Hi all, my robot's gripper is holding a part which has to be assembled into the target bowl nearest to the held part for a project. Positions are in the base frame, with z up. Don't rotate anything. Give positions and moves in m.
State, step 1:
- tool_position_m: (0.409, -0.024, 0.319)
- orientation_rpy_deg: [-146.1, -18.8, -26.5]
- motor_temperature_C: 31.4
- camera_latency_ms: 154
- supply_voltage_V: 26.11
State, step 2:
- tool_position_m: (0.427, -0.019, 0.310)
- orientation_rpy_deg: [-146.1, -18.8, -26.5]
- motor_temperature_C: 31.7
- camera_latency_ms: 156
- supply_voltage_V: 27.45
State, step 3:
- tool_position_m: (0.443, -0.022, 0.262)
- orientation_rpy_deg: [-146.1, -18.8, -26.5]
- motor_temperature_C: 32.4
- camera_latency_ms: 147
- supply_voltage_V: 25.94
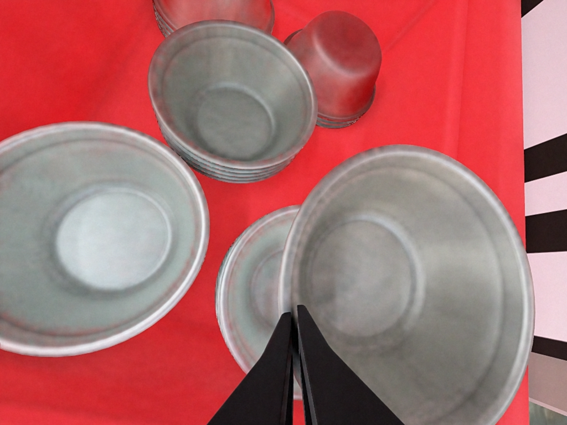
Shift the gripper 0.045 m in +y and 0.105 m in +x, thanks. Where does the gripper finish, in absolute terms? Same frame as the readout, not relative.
(0.548, 0.023, 0.262)
